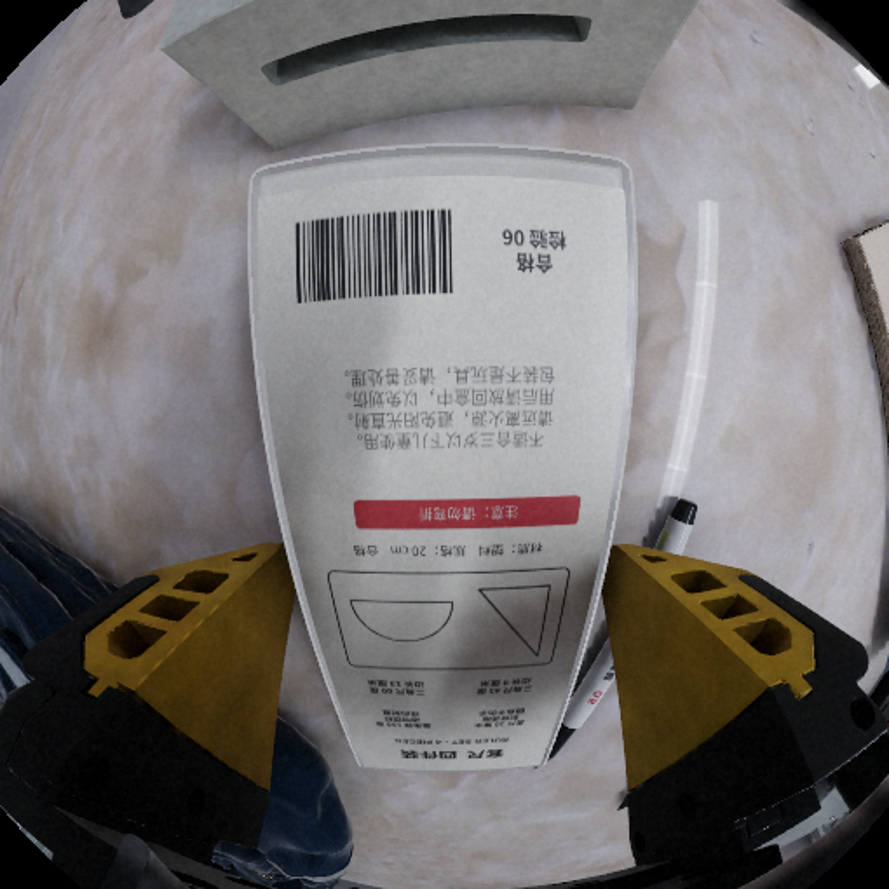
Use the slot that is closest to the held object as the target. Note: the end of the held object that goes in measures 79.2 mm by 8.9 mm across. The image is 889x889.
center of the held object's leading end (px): (440, 148)
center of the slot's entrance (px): (423, 35)
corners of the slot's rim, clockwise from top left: (257, 67), (593, 17), (585, 42), (275, 87)
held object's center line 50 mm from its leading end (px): (444, 386)
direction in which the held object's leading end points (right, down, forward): [-0.02, -0.95, -0.32]
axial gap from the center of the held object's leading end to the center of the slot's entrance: 3.78 cm
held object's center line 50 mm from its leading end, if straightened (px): (470, 388)
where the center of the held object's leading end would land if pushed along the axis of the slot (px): (422, 34)

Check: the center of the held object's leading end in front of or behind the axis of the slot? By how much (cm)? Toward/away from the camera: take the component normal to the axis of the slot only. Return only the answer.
in front, 0.03 cm

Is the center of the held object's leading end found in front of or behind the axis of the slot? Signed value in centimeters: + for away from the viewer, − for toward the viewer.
-0.03

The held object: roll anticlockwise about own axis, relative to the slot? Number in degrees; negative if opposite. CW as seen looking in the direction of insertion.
-4

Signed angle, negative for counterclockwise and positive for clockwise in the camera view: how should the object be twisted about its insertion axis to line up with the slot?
-4°

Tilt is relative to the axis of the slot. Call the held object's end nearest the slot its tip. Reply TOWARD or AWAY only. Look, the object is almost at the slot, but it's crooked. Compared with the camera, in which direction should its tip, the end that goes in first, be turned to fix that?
AWAY
